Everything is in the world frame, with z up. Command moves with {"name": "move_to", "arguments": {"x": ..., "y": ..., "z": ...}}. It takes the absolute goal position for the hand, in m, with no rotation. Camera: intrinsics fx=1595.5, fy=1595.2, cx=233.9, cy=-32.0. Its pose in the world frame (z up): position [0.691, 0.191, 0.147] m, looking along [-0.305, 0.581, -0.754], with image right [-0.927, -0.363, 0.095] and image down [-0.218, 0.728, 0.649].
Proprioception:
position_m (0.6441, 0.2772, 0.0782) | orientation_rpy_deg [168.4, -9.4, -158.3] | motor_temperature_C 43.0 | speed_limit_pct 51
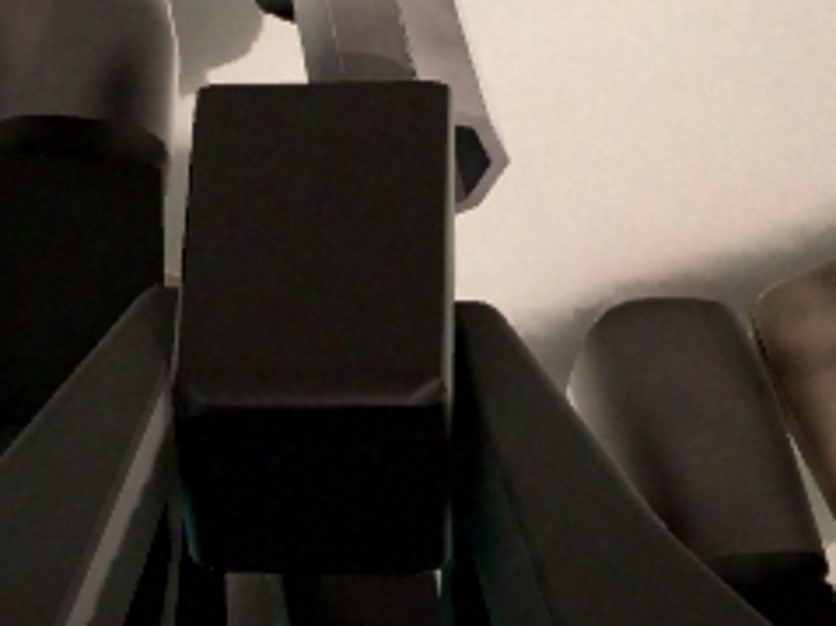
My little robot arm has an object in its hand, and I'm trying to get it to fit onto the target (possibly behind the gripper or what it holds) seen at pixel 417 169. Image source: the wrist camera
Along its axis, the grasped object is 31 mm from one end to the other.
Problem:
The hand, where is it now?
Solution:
(0.6441, 0.2772, 0.0782)

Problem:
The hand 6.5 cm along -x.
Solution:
{"name": "move_to", "arguments": {"x": 0.5791, "y": 0.2772, "z": 0.0782}}

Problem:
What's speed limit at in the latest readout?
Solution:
51%

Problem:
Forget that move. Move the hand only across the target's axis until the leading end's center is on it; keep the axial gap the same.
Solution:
{"name": "move_to", "arguments": {"x": 0.6354, "y": 0.2772, "z": 0.0782}}
